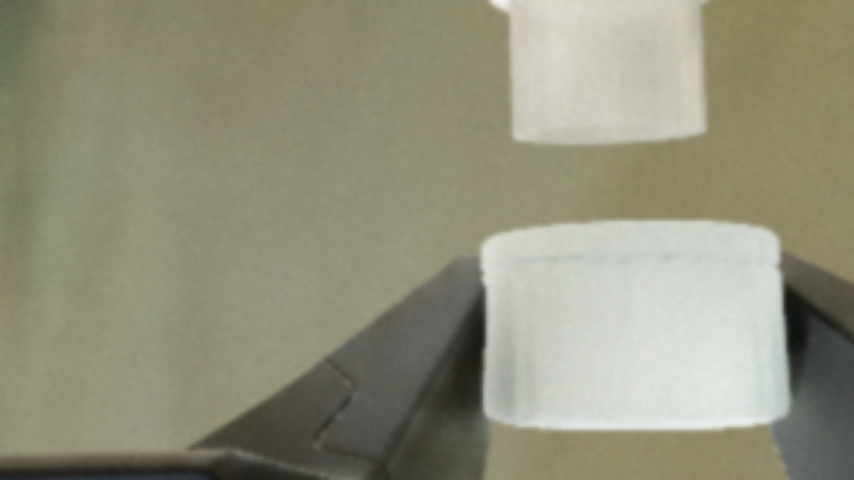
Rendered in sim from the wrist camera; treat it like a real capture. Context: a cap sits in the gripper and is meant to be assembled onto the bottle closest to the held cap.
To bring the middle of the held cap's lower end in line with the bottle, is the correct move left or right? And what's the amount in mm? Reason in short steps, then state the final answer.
Leading end at [627, 240], bottle at [608, 134]
Gap along the axis ≈ 13.4 mm
Pushed straight on, it lands at [623, 121]
Its miss has a component of 15.0 px right
Scale that way ≈ 8.3 px/mm
Offset = 15.0 / 8.3 = 1.8 mm
Answer: Left, 1.8 mm

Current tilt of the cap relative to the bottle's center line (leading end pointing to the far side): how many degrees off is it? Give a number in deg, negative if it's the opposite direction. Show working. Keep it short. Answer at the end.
If it were straight, the cap would be seen about 91° from end-on
It's seen about 83° from end-on
Its tail end leans 91 - 83 = 8° to the near side, so its leading end points to the far side
Answer: +8

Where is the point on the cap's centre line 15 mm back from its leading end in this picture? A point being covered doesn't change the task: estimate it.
[632, 378]

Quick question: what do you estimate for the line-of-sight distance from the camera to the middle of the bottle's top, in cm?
11.5 cm

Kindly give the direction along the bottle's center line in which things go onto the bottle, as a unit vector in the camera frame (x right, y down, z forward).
[-0.02, -1.00, 0.08]

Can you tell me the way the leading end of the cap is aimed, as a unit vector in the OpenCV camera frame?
[-0.01, -0.98, 0.21]

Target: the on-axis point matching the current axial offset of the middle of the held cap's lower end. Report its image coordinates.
[611, 239]
